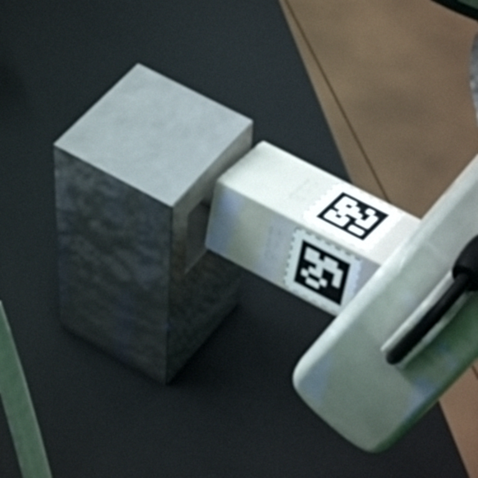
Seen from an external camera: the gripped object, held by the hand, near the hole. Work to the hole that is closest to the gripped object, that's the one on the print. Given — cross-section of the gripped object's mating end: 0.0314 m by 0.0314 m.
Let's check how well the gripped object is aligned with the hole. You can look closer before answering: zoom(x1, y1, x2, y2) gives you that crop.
zoom(180, 80, 470, 370)
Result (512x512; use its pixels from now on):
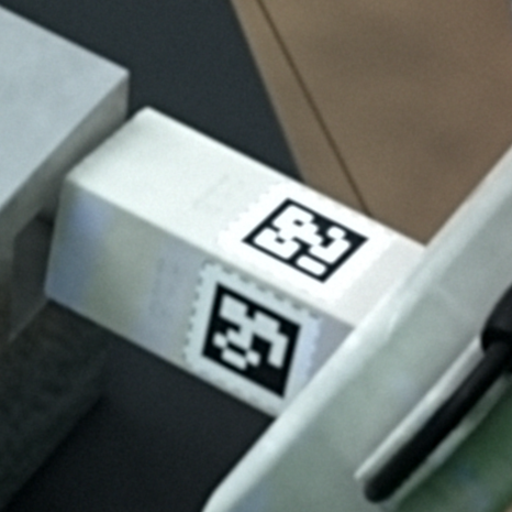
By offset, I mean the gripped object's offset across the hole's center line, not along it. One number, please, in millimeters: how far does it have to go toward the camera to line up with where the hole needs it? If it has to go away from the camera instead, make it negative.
+4 mm
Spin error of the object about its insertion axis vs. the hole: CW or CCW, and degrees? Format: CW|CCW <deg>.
CW 11
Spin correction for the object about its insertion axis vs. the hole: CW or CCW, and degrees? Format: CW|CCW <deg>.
CCW 11
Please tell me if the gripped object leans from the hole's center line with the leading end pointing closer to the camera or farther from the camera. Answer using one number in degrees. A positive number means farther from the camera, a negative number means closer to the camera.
0
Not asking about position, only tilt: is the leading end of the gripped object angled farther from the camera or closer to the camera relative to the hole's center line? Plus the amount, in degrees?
0 deg
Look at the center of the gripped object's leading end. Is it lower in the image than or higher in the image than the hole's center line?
Higher
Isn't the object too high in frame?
Yes
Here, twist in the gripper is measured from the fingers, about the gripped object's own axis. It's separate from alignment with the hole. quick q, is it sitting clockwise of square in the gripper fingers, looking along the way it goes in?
yes
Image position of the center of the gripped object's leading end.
[94, 200]
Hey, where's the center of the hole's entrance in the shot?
[56, 242]
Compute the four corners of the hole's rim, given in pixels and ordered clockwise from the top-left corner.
[104, 140], [96, 247], [9, 343], [13, 237]
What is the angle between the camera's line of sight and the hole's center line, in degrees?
70
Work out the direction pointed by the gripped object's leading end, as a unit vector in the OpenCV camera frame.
[-0.83, -0.44, 0.34]
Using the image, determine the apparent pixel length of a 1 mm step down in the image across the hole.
4.9
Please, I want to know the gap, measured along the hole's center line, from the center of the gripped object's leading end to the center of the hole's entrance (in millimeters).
2
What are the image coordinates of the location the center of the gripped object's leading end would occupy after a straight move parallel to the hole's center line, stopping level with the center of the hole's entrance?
[87, 196]
